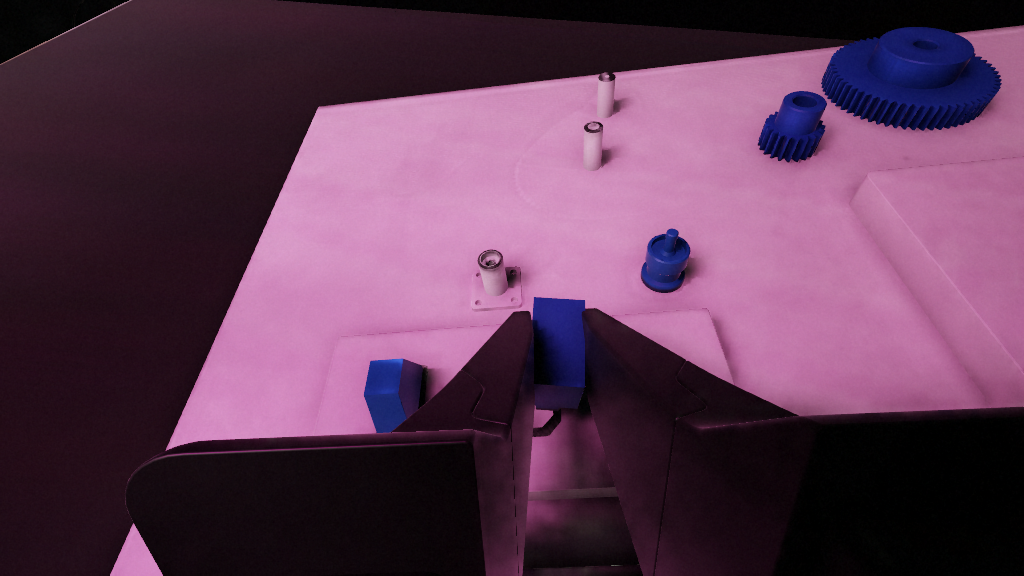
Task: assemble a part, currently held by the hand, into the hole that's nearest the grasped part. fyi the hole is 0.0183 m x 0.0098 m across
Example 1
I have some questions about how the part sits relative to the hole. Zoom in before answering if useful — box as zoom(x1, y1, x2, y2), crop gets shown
zoom(480, 290, 670, 480)
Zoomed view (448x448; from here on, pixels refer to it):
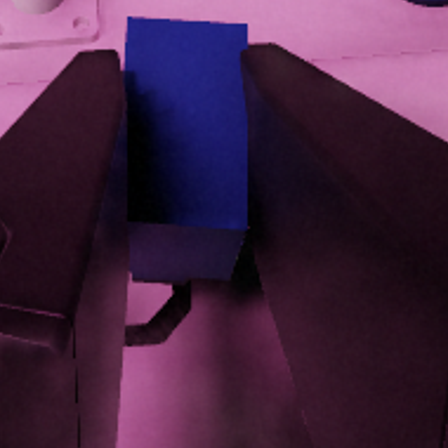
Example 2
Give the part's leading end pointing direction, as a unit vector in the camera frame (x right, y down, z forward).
[0.02, 0.51, 0.86]
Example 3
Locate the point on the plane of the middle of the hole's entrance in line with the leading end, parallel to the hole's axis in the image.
[170, 227]
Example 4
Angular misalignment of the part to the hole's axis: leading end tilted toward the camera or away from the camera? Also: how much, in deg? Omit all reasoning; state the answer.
away, 7°
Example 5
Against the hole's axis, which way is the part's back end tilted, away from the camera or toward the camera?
toward
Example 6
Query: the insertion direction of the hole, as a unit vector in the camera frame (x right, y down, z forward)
[0.11, 0.61, 0.79]
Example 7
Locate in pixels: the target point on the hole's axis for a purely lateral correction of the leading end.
[125, 234]
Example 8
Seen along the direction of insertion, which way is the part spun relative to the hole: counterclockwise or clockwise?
It's spun clockwise.
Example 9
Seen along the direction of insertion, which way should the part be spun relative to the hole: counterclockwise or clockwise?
It should be spun counterclockwise.
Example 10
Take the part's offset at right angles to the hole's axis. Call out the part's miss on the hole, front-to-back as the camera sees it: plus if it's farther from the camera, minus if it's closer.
+2.1 mm
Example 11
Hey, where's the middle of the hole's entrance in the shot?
[128, 249]
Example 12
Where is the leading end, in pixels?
[169, 212]
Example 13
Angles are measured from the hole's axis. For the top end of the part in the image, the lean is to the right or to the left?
right
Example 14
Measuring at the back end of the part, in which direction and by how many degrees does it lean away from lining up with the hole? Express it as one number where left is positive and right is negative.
-4°
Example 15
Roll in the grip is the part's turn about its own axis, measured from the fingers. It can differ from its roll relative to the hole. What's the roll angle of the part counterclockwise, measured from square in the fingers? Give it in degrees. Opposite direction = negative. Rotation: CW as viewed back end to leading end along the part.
-7
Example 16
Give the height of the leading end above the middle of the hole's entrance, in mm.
3.8 mm
